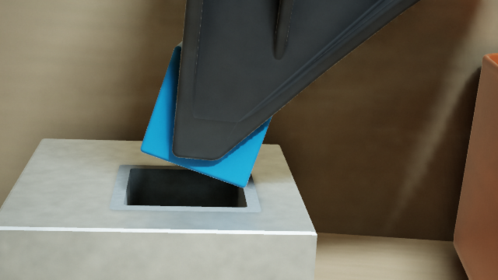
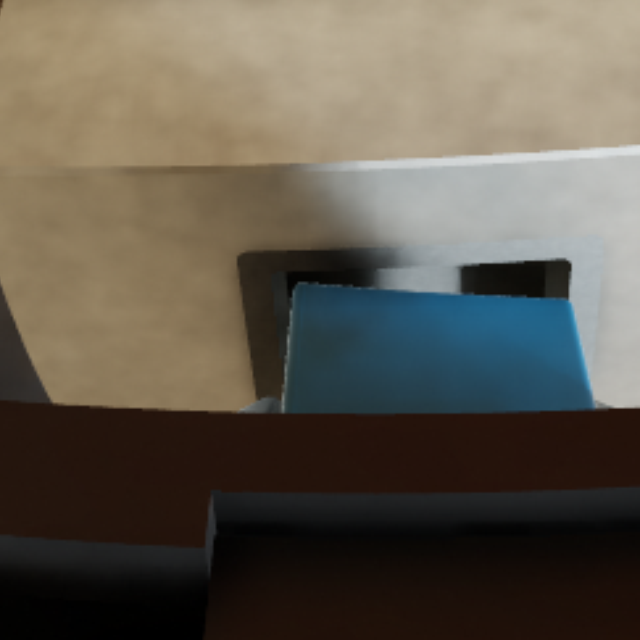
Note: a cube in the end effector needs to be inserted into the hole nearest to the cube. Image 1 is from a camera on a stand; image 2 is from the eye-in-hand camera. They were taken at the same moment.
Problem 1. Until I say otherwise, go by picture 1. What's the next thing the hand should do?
Swing the cube's tail end 17 degrees left, pivoting on its leading end. Roll it 7 degrees counterclockwise, as seen from its tail end. Shift the cube 3 mm left. Then push it straight in.
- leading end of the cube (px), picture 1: (197, 158)
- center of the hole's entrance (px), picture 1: (185, 186)
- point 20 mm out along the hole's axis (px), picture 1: (187, 117)
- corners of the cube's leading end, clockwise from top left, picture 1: (154, 129), (248, 163), (245, 189), (138, 152)
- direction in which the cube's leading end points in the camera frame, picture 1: [-0.34, 0.92, 0.21]
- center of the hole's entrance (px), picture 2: (423, 359)
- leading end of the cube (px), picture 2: (421, 399)
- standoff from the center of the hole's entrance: 8 mm
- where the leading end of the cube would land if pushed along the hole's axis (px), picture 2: (417, 343)
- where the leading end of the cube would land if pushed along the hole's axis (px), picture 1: (196, 186)
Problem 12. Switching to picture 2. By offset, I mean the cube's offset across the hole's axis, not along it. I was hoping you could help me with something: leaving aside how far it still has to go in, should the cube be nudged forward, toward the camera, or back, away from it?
back
